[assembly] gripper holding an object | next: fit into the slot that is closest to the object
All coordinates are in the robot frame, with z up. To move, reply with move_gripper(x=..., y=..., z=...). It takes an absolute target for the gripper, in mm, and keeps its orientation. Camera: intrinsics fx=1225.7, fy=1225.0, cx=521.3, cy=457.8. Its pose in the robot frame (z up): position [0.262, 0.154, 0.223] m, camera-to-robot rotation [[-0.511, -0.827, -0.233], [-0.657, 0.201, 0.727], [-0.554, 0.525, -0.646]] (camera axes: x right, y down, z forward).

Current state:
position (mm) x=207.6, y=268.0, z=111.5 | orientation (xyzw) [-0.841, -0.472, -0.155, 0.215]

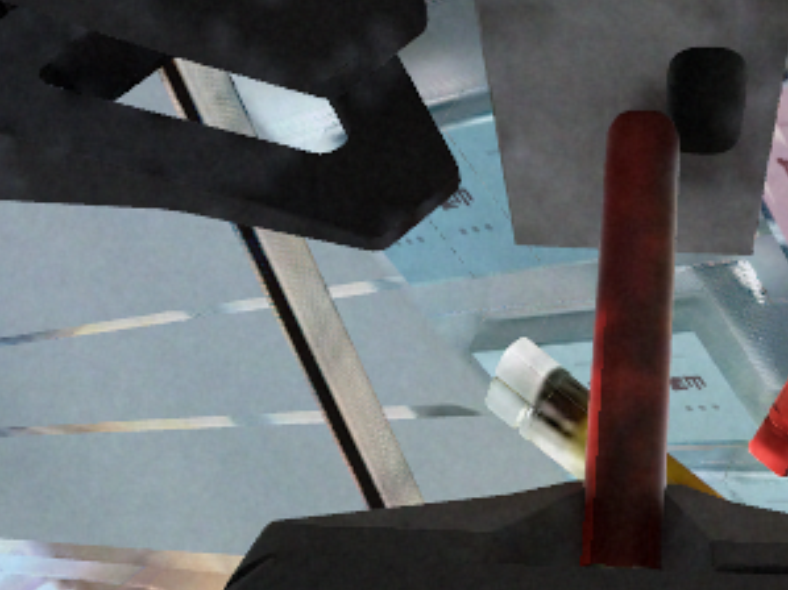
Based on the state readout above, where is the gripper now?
x=207.6, y=268.0, z=111.5
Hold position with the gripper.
move_gripper(x=207.6, y=268.0, z=111.5)
